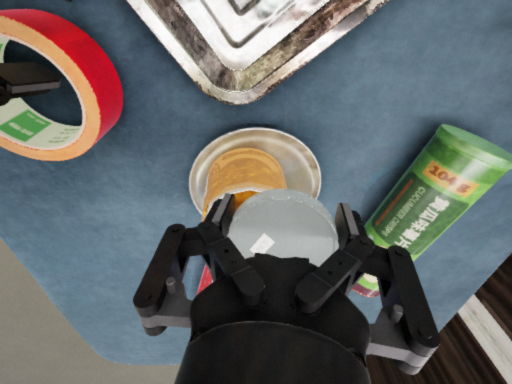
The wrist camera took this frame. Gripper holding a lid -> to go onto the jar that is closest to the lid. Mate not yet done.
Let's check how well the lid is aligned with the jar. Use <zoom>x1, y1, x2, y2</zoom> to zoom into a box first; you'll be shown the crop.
<zoom>150, 94, 440, 384</zoom>
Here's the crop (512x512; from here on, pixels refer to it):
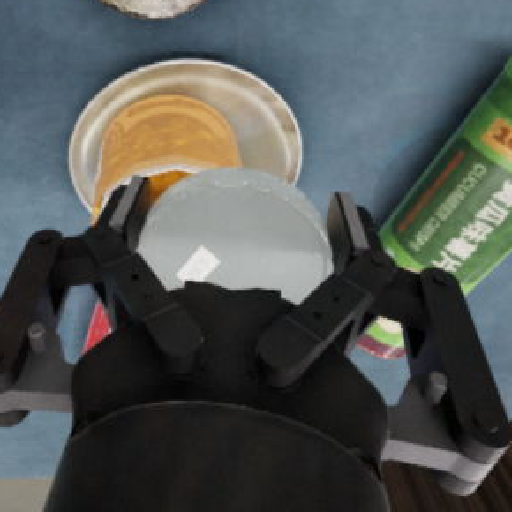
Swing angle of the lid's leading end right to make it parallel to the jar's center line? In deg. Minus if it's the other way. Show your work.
Leading end at (232, 252)
10 mm back along its center line: (232, 265)
If it were straight, that would be at (236, 269)
The difference has a component of 3.4 px left
At about 2.3 px/mm, that's 3.4 / 2.3 = 1.5 mm
Its tail end leans asin(1.5 / 10) = 9° that way, so its leading end points right
So: -9
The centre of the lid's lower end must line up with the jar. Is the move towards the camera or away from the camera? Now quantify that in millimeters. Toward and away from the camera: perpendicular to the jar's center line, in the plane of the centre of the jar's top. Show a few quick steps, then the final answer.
Leading end at (232, 252), jar at (173, 229)
Gap along the axis ≈ 25.0 mm
Pushed straight on, it lands at (226, 215)
Its miss has a component of 8.3 px towards the camera
Scale that way ≈ 1.44 px/mm
Offset = 8.3 / 1.44 = 5.8 mm
So: away, 5.8 mm
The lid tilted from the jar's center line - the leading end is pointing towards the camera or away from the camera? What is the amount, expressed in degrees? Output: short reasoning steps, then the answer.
If it were straight, the lid would be seen about 48° from end-on
It's seen about 34° from end-on
Its tail end leans 48 - 34 = 14° towards the camera, so its leading end points away from the camera
So: away, 14°
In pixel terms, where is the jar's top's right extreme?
(250, 220)
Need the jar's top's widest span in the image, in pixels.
152 px
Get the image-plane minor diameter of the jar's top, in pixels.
109 px
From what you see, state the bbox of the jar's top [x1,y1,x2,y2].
[97, 169, 249, 278]
